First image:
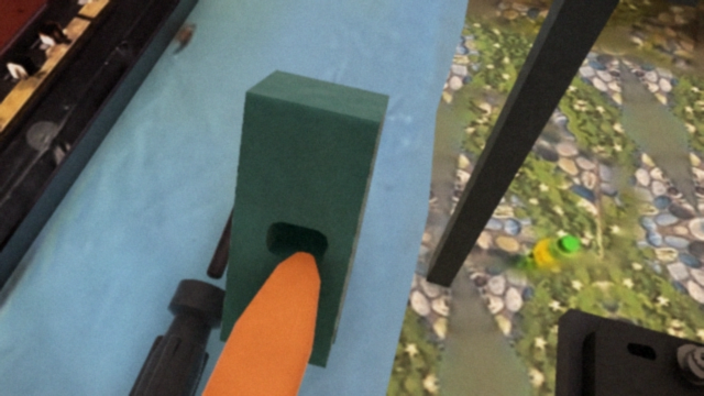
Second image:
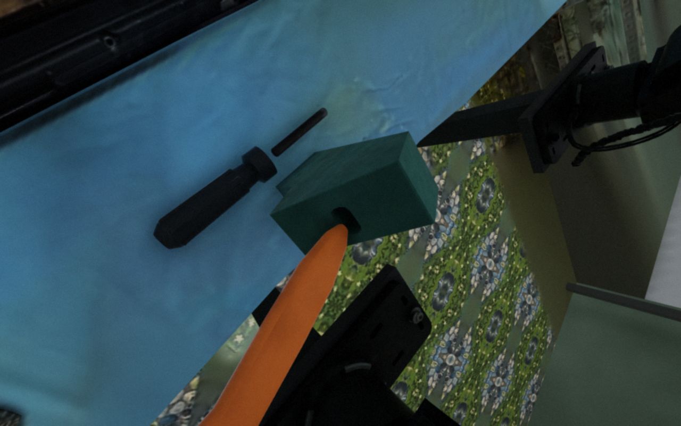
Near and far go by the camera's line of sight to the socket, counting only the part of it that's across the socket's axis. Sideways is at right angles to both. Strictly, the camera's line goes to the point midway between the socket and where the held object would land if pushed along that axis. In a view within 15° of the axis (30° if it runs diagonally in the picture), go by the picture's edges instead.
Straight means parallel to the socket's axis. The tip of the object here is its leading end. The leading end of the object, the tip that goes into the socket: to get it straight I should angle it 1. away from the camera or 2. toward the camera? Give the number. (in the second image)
1
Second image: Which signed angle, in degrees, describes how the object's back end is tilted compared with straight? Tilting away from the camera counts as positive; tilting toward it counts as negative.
+5°
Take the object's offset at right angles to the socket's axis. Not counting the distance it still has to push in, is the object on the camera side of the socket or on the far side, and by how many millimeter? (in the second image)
On the far side, 5 mm.
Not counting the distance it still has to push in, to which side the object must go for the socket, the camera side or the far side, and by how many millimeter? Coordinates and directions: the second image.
To the camera side, 5 mm.
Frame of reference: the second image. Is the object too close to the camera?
No.
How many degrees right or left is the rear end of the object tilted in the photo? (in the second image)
3° left.
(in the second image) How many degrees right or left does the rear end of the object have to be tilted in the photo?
3° right.
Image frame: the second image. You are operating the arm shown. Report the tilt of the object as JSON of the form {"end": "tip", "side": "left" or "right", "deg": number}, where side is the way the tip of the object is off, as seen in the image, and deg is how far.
{"end": "tip", "side": "right", "deg": 3}
